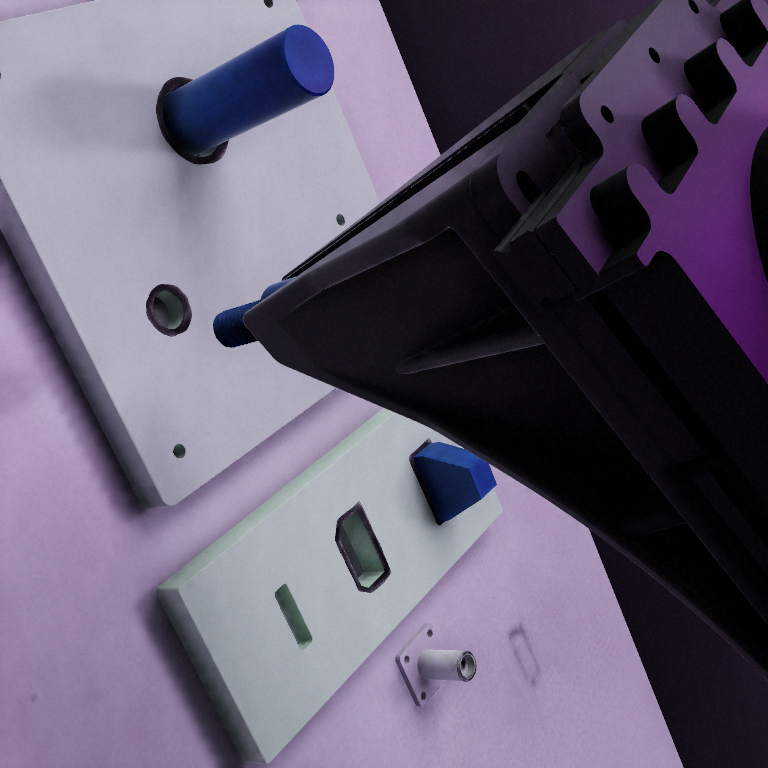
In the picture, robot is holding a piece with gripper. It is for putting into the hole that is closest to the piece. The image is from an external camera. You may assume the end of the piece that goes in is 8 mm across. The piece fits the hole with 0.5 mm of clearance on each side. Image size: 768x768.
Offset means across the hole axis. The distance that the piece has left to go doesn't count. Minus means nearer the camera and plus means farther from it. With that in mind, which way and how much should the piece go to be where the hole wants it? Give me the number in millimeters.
+6.0 mm

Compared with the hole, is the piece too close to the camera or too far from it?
Too close

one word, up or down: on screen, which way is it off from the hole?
down

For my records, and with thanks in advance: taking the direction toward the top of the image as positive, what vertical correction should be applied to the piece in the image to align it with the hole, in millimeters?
+7.9 mm

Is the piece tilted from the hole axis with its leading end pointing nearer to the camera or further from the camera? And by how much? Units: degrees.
1 deg nearer

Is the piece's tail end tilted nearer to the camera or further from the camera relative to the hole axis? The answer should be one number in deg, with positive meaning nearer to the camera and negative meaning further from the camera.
-1

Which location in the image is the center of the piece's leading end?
(227, 329)

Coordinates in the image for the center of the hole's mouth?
(169, 309)

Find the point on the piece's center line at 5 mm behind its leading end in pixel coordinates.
(243, 325)

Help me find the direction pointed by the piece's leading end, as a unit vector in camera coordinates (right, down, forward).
[-0.74, 0.15, 0.65]

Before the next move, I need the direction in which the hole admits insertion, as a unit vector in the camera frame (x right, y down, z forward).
[-0.73, 0.15, 0.66]

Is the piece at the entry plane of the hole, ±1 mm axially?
no

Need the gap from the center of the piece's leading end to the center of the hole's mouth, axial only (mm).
24.5

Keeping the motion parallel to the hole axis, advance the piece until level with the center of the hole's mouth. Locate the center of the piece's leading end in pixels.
(160, 348)
